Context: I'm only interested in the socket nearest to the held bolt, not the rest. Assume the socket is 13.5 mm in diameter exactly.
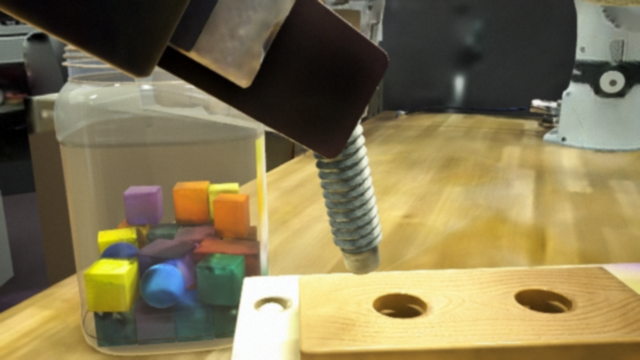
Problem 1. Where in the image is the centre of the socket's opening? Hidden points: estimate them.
[399, 304]
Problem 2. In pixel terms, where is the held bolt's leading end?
[363, 265]
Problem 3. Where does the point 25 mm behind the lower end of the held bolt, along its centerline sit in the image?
[344, 171]
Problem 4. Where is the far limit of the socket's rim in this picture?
[399, 292]
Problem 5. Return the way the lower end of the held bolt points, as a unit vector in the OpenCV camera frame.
[0.20, 0.88, 0.43]
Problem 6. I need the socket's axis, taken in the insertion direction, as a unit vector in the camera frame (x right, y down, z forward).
[0.01, 0.97, 0.26]
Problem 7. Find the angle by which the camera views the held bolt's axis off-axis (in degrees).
55°
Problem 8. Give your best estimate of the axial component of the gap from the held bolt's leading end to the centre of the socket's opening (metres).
0.0125 m
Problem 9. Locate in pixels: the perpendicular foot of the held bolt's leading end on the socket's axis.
[401, 258]
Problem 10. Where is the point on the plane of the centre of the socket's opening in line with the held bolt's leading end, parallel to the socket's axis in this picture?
[363, 313]
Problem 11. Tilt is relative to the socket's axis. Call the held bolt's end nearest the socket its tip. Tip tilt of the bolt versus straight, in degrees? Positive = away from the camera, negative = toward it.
+12°
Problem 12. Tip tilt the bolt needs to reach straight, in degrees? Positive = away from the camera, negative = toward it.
-12°
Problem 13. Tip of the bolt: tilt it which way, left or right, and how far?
10° to the left
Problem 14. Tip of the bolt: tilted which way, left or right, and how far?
10° to the right
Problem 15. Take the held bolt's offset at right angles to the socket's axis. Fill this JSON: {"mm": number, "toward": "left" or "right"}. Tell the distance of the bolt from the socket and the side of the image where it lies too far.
{"mm": 8.9, "toward": "left"}
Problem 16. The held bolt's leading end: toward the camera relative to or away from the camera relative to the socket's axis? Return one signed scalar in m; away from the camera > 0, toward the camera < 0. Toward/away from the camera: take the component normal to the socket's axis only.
-0.0052
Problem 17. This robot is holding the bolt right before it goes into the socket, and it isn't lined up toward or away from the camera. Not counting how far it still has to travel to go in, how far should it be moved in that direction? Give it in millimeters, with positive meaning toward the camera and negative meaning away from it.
-5.2 mm
